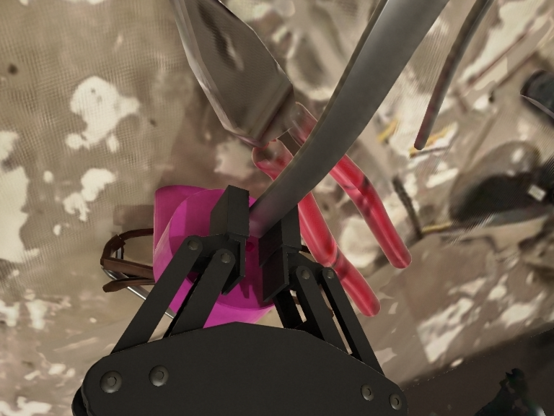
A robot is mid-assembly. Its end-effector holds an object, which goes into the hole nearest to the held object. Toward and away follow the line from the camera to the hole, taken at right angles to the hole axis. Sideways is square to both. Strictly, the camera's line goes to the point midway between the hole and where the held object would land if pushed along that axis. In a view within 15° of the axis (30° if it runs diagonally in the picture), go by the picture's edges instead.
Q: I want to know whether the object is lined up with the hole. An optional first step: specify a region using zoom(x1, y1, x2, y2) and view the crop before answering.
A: zoom(180, 130, 340, 290)
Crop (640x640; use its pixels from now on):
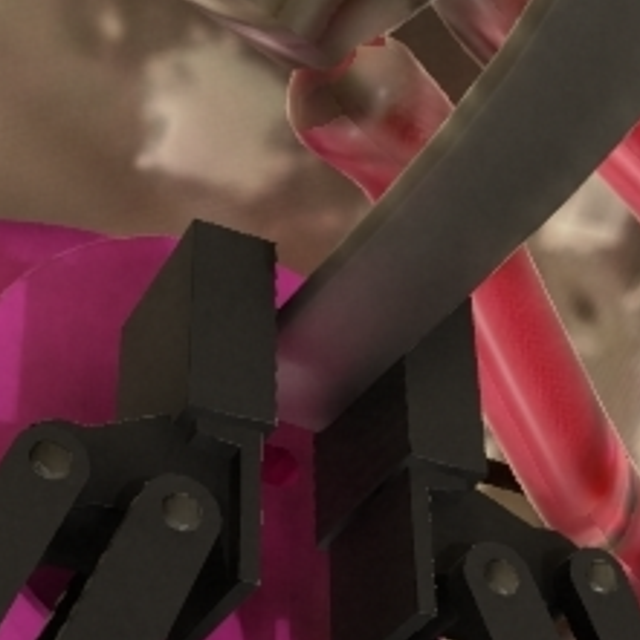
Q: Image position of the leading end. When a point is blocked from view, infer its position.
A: (271, 406)
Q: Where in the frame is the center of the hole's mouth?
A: (233, 454)
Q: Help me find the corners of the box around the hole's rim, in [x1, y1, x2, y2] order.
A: [166, 421, 298, 486]
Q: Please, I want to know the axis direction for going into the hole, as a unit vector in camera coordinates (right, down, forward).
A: [-0.47, 0.57, 0.67]
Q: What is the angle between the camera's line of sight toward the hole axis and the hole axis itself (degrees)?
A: 40.7°
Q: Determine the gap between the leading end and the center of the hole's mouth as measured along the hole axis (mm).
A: 12.4 mm
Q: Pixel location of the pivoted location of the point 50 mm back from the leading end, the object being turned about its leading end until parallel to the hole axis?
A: (561, 42)
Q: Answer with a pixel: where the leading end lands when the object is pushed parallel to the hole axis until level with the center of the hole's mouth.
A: (217, 472)
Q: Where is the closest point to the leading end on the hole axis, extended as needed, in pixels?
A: (287, 387)
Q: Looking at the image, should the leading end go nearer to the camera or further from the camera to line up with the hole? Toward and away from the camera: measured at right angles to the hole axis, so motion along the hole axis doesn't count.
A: further
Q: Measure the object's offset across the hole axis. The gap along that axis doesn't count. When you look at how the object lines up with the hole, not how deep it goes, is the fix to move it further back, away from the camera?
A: Yes
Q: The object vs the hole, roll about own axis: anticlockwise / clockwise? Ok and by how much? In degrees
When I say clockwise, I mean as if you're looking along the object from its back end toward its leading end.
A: clockwise, 1.9°
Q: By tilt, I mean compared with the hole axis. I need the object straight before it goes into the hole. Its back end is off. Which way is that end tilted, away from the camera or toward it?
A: Toward the camera.
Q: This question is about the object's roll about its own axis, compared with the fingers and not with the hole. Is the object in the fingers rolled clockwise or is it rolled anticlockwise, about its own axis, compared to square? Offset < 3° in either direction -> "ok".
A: clockwise
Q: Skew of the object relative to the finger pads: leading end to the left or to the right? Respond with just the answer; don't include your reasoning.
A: right
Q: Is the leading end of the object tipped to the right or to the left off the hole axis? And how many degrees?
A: right, 0.2°
